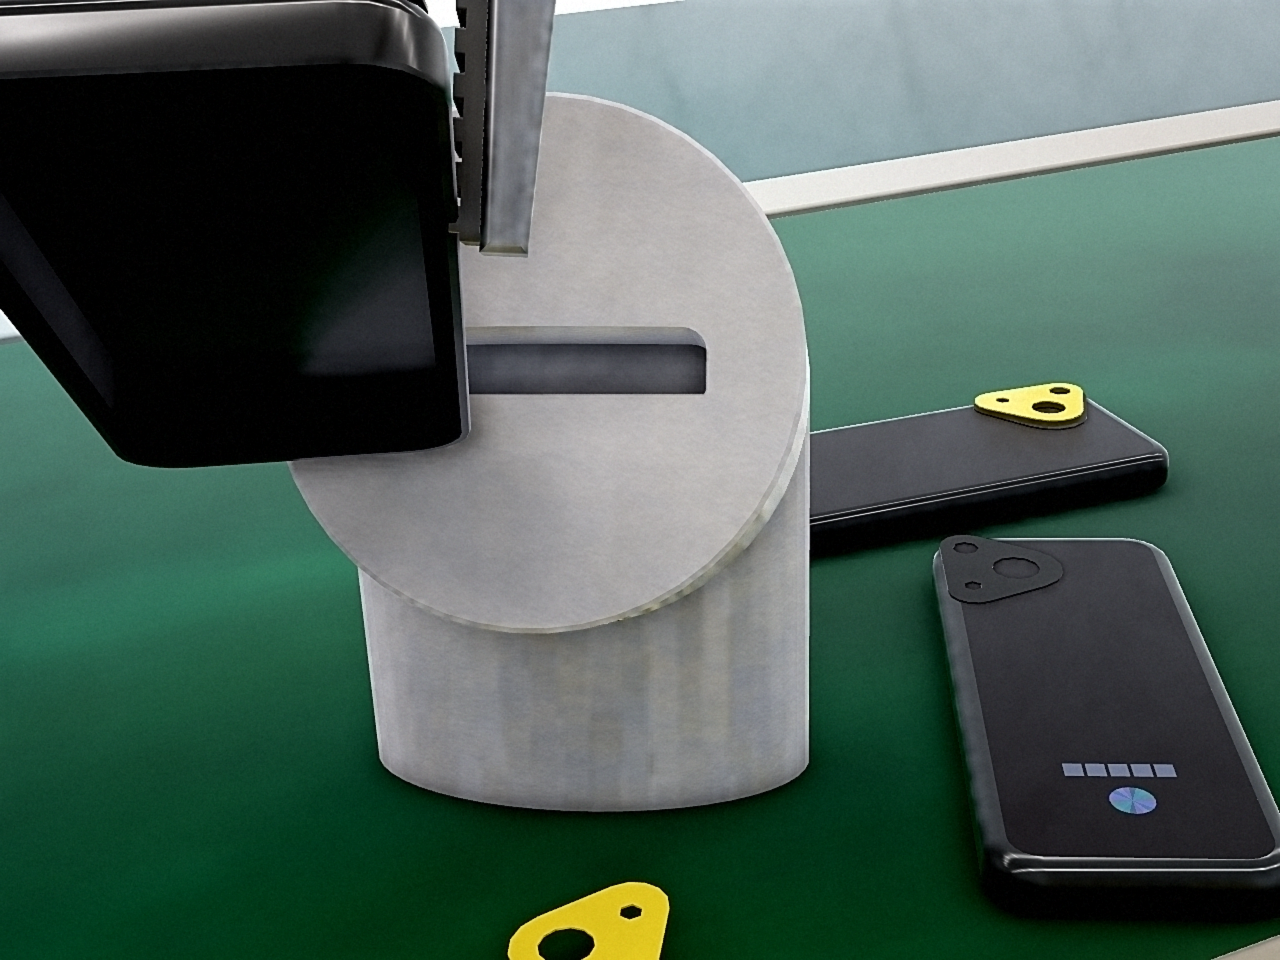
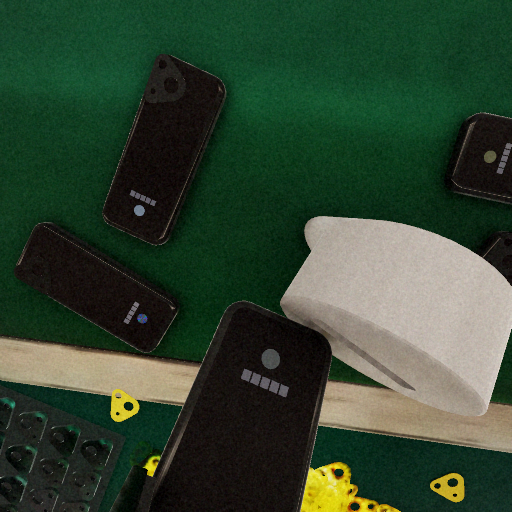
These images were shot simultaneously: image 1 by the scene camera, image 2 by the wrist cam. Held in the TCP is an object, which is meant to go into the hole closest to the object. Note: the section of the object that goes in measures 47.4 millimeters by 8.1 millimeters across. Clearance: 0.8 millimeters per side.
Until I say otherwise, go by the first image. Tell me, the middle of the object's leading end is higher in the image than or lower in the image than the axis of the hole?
lower

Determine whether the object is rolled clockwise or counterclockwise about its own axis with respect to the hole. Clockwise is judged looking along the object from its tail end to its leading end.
counterclockwise

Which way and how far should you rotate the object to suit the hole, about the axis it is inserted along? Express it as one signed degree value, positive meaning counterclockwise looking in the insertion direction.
-6°

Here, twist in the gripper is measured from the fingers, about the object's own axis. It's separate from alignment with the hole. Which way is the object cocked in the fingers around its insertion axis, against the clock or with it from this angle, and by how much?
Against the clock, 6°

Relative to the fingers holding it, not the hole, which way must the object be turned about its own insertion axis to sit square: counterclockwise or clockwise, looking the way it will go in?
Clockwise

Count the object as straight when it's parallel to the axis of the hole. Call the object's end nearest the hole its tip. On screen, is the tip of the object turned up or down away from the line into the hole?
down

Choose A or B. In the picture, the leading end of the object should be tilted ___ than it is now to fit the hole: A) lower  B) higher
B

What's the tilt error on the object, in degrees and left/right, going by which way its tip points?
11° left

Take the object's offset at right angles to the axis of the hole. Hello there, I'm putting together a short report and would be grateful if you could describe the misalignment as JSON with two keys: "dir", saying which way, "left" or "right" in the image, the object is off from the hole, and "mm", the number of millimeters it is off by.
{"dir": "left", "mm": 32.1}

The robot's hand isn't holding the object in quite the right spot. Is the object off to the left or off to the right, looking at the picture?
It's off to the left.
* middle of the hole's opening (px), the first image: (532, 360)
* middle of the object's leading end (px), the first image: (300, 435)
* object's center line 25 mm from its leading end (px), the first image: (278, 380)
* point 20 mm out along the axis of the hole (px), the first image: (506, 342)
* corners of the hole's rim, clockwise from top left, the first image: (363, 326), (706, 325), (706, 394), (362, 394)
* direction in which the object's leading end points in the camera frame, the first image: [-0.08, 0.25, 0.96]
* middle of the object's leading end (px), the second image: (282, 317)
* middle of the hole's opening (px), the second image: (362, 354)
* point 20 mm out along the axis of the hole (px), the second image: (339, 402)
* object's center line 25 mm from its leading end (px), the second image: (263, 378)
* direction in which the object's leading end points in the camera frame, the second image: [0.34, -0.80, 0.49]
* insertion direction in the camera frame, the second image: [0.55, -0.77, 0.32]
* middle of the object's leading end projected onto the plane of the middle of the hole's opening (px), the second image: (288, 308)
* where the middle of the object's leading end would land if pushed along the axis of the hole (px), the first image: (309, 437)

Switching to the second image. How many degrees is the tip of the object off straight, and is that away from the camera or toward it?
7°, away from the camera

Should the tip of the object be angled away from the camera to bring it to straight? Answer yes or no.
no
